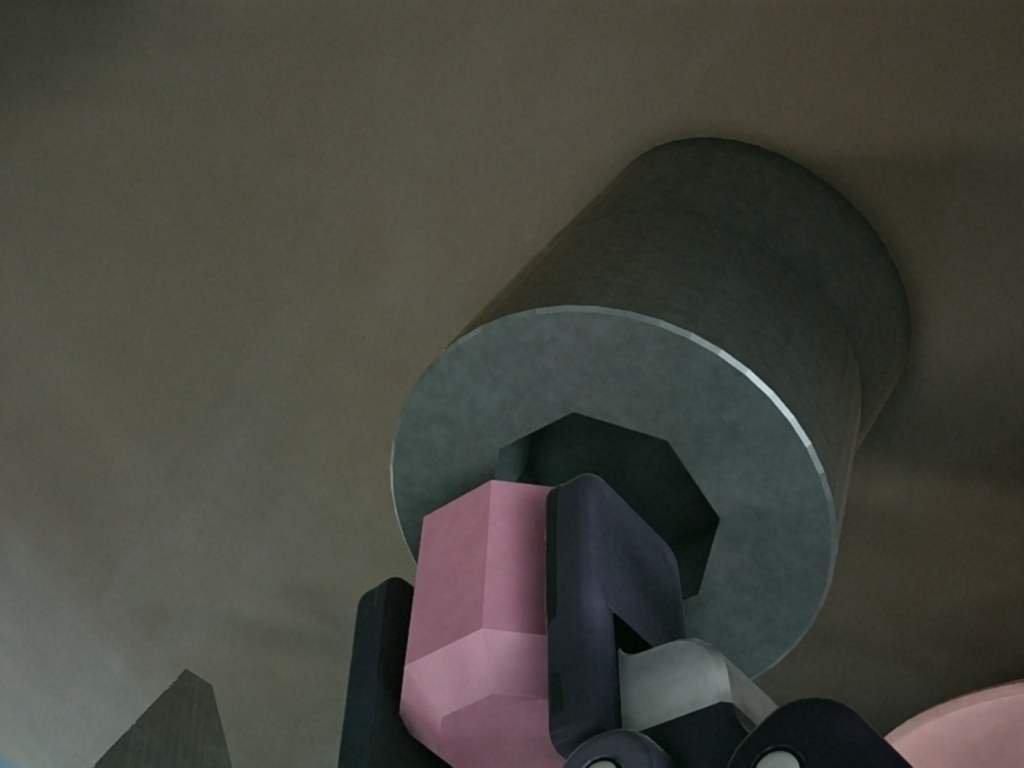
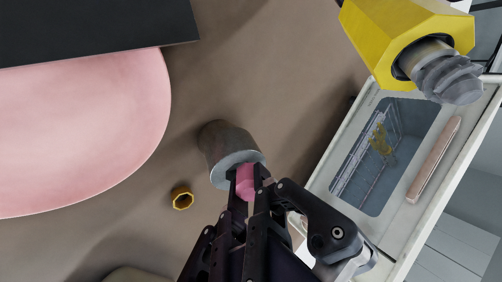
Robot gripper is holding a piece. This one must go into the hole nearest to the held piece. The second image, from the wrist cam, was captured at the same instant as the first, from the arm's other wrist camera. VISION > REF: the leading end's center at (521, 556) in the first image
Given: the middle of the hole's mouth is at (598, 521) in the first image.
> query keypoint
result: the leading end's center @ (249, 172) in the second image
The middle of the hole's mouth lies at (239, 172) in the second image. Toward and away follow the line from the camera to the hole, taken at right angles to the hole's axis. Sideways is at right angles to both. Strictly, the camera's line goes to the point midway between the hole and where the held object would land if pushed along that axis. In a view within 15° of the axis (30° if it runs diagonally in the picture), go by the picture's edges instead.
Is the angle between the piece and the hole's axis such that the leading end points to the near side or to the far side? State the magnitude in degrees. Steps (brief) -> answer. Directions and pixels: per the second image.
Leading end at (249, 172)
30 mm back along its center line: (250, 194)
If it were straight, that would be at (260, 196)
The difference has a component of 3.9 px to the near side
At about 0.52 px/mm, that's 3.9 / 0.52 = 7.5 mm
Its back end leans asin(7.5 / 30) = 14° that way, so its leading end points to the far side
So: 14° to the far side
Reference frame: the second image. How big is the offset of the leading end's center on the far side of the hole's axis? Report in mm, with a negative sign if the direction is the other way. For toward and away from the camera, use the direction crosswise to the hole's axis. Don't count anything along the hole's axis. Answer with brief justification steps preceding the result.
The second image: leading end at (249, 172), hole at (239, 172)
The first image: leading end at (521, 556), hole at (598, 521)
Let g be the gap along the axis, d the offset away from the second image's camera, and s the offset to the right in the second image
s ≈ 9.4 mm
In the second image it looks 4.8 mm out along the axis: 0.8 g + 0.6 d - 0.02 s = 4.8
In the first image it looks 9.3 mm out along the axis: 0.59 g - 0.69 d + 0.42 s = 9.3
Solving: g = 7.3 mm, d = -1.5 mm
So: -1.5
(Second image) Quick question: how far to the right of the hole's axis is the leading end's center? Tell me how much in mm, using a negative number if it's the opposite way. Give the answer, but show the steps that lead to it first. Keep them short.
Leading end at (249, 172), hole at (239, 172)
Gap along the axis ≈ 7.3 mm
Pushed straight in, it lands at (247, 167)
Its miss has a component of 8.5 px right
Scale that way ≈ 0.91 px/mm
Offset = 8.5 / 0.91 = 9.3 mm
So: 9.3
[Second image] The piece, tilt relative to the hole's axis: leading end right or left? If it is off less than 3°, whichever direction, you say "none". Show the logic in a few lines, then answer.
Leading end at (249, 172)
30 mm back along its center line: (250, 194)
If it were straight, that would be at (260, 196)
The difference has a component of 8.3 px left
At about 1.08 px/mm, that's 8.3 / 1.08 = 7.7 mm
Its back end leans asin(7.7 / 30) = 15° that way, so its leading end points right
So: right
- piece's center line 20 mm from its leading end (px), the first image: (517, 674)
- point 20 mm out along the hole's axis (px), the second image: (245, 186)
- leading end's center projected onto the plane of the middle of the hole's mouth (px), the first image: (537, 528)
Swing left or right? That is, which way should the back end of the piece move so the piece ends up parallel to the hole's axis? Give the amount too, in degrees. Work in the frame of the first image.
21° left
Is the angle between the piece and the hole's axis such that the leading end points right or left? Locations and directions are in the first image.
left
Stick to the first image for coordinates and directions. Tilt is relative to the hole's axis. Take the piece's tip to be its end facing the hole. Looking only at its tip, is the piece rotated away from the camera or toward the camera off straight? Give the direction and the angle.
Toward the camera, 4°
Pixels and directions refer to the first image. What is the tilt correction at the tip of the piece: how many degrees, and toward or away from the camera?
4° away from the camera
